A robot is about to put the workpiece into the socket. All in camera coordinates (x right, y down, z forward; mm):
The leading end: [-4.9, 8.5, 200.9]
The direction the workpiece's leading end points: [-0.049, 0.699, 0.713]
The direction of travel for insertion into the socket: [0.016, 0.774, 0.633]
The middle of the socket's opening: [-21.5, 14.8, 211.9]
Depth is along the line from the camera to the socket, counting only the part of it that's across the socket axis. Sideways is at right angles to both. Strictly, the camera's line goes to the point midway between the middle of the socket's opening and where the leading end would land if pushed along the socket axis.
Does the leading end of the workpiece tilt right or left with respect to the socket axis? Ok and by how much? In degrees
Left, 3 degrees
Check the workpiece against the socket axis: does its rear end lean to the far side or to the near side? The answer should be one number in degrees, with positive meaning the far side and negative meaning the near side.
-7
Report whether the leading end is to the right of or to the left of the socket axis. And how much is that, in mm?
Right, 16.3 mm
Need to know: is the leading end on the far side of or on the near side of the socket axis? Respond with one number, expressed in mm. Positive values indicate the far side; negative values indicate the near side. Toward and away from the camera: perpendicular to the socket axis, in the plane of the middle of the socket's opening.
-6.2
